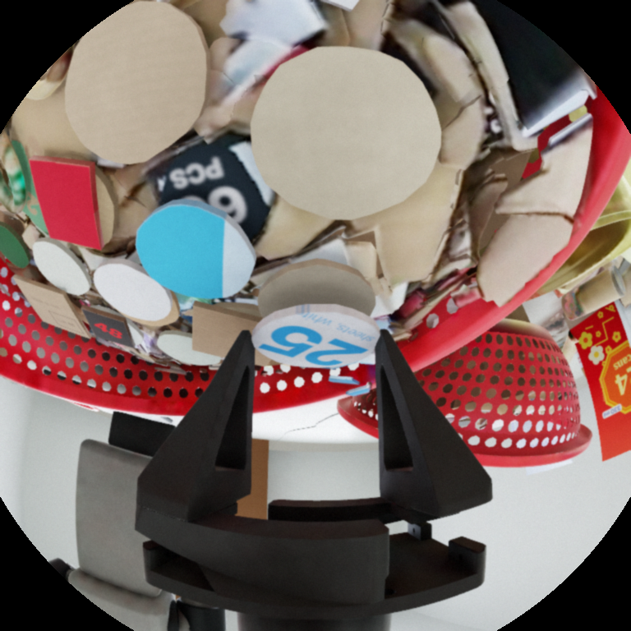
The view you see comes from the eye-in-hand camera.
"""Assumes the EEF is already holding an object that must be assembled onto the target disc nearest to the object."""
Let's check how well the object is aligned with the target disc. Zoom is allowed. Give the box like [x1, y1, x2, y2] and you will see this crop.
[240, 220, 440, 420]
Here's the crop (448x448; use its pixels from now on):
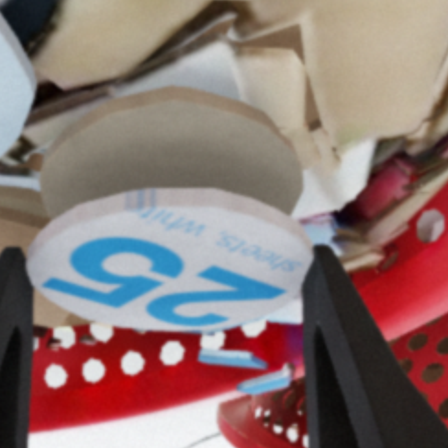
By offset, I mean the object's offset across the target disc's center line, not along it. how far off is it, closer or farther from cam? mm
farther, 7 mm
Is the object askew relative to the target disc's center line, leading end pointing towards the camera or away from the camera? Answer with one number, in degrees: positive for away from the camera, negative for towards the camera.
-1
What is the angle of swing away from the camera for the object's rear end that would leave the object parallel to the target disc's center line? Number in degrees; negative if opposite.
-1
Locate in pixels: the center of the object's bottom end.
(169, 266)
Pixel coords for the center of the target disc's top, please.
(170, 197)
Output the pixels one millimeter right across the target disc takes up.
4.8
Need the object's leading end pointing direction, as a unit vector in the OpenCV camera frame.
[-0.01, -0.84, 0.54]
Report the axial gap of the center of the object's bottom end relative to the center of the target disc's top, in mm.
13 mm
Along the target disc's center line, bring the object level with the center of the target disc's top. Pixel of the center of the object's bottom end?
(169, 215)
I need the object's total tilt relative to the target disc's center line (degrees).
1°
